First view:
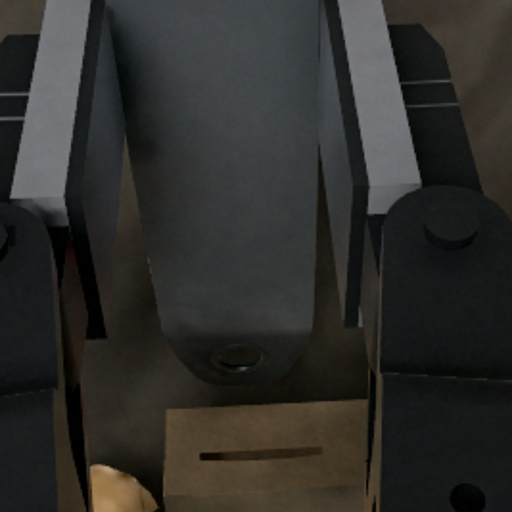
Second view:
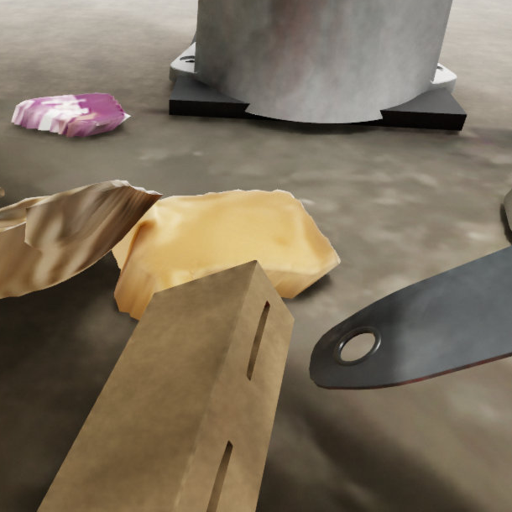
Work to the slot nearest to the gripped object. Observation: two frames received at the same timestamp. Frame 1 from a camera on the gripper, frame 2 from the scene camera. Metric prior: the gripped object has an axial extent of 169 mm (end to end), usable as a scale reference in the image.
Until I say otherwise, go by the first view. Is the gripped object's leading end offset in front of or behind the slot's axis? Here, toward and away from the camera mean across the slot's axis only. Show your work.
The first view: leading end at [242, 383], slot at [261, 454]
The second view: leading end at [310, 363], slot at [258, 336]
Let g be the gap along the axis, d the offset away from the first view's camera, and s the offset to the right in the first view
s ≈ -3.0 mm
In the first view it looks 13.2 mm out along the axis: 0.53 g + 0.85 d + 0.01 s = 13.2
In the second view it looks 9.2 mm out along the axis: 0.89 g + 0.28 d - 0.36 s = 9.2
Solving: g = 5.3 mm, d = 12.3 mm
Answer: behind

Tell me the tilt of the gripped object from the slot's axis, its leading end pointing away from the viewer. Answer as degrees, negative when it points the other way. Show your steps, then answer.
Leading end at [242, 383]
50 mm back along its center line: [230, 233]
If it were straight, that would be at [233, 196]
The difference has a component of 34.5 px toward the viewer
At about 4.65 px/mm, that's 34.5 / 4.65 = 7.4 mm
Its back end leans asin(7.4 / 50) = 9° that way, so its leading end points away from the viewer
Answer: 9

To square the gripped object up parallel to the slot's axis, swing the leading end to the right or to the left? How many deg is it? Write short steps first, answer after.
Leading end at [242, 383]
50 mm back along its center line: [230, 233]
If it were straight, that would be at [233, 196]
The difference has a component of 3.7 px to the left
At about 6.53 px/mm, that's 3.7 / 6.53 = 0.6 mm
Its back end leans asin(0.6 / 50) = 1° that way, so its leading end points to the right
Answer: left, 1°

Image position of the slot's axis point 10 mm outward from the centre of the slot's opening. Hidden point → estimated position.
[260, 424]

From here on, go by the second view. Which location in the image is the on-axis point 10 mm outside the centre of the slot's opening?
[303, 326]

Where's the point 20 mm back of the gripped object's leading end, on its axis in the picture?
[401, 332]

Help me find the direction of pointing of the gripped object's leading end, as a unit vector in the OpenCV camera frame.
[-0.68, 0.42, 0.59]

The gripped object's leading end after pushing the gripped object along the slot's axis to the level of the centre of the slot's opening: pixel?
[288, 367]

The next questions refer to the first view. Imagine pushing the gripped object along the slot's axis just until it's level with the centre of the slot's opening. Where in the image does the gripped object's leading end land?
[243, 400]

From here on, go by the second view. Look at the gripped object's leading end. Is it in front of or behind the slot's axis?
behind

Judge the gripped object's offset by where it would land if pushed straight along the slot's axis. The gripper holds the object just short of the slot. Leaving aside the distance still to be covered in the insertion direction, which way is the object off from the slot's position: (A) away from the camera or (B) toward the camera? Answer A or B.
A
